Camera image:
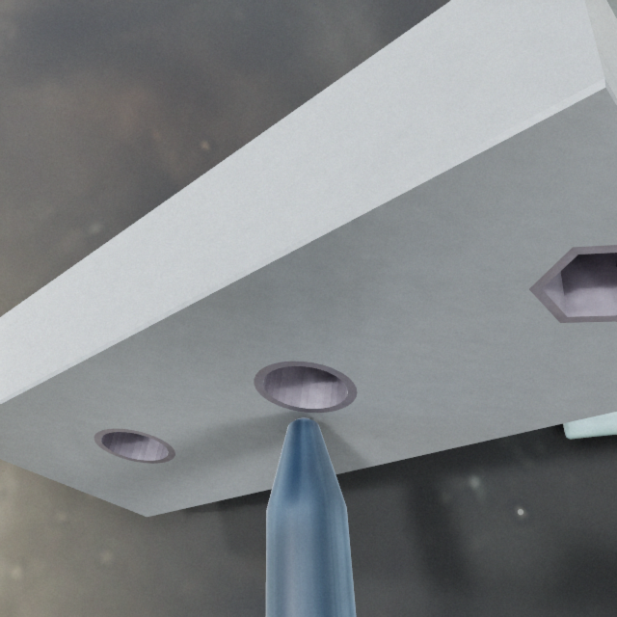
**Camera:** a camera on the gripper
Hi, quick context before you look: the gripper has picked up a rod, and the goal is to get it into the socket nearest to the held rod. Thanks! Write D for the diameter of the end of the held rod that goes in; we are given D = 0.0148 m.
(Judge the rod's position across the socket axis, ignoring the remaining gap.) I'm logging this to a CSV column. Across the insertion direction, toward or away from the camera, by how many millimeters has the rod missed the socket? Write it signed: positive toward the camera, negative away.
-11

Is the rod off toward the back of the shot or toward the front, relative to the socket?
Toward the back

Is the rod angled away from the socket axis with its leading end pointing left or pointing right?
Left

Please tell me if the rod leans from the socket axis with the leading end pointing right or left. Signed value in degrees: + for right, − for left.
-8.2

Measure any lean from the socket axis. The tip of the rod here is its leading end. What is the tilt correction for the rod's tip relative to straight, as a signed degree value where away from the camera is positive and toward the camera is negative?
-8.7°
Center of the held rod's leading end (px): (303, 423)
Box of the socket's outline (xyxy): [263, 366, 347, 408]
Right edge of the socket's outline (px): (347, 394)
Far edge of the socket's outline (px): (302, 408)
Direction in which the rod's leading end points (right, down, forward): [-0.04, -0.72, 0.69]
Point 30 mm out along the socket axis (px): (283, 548)
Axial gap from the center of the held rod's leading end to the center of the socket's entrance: 2 mm
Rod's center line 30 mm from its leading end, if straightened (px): (282, 577)
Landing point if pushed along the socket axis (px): (304, 415)
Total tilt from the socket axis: 11.9 deg
